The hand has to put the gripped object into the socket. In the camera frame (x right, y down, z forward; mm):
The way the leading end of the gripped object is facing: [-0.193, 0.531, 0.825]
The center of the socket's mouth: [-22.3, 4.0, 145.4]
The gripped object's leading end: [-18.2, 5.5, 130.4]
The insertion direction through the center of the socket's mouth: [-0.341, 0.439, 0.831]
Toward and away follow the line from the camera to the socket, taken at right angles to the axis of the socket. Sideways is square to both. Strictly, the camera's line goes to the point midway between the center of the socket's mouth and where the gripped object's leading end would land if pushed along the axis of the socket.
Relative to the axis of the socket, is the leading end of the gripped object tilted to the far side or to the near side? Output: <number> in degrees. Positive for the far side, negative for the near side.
-1
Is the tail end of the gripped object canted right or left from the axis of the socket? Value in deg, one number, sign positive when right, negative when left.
-10
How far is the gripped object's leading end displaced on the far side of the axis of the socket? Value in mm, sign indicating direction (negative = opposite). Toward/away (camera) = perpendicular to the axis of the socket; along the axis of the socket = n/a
-8.0
